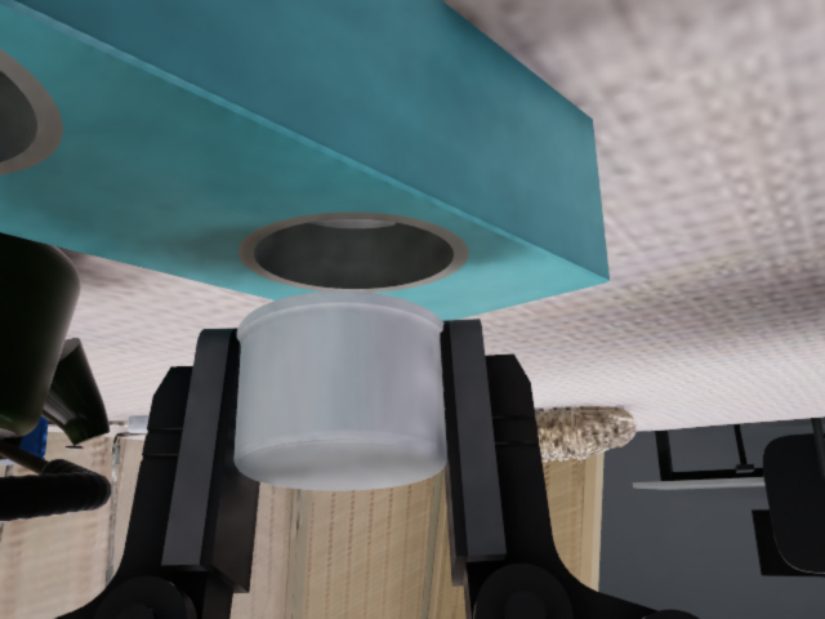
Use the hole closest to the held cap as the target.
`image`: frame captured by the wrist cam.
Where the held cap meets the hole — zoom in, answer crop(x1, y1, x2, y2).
crop(160, 90, 560, 490)
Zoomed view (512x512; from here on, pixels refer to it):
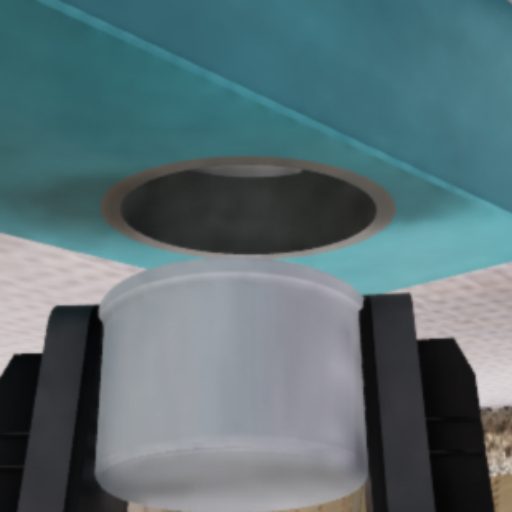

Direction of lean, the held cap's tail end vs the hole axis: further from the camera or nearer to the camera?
nearer

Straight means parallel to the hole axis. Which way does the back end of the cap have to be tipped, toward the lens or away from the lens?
Away from the lens

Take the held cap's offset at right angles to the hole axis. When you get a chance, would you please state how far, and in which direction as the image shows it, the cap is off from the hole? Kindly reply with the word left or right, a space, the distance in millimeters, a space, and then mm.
left 2 mm

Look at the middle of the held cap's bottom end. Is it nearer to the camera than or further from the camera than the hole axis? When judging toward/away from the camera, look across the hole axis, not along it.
nearer

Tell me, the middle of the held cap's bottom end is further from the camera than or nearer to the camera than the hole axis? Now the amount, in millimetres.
nearer, 5 mm

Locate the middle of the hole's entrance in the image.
(249, 215)

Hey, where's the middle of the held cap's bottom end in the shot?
(236, 317)

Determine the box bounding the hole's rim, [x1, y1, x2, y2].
[120, 165, 376, 254]

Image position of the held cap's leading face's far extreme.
(236, 365)

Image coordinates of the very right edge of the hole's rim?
(375, 216)

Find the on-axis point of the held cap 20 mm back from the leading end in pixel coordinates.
(234, 472)

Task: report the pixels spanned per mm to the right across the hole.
7.3

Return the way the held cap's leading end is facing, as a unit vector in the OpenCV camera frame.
[-0.03, -0.90, 0.44]

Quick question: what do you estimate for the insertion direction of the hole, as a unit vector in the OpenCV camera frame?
[-0.02, -0.96, 0.28]

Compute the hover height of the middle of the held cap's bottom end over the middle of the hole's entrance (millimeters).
16 mm

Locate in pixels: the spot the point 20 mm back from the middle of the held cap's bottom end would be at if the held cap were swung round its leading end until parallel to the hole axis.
(235, 477)

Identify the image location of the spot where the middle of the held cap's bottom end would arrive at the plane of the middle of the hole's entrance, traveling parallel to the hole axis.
(236, 203)
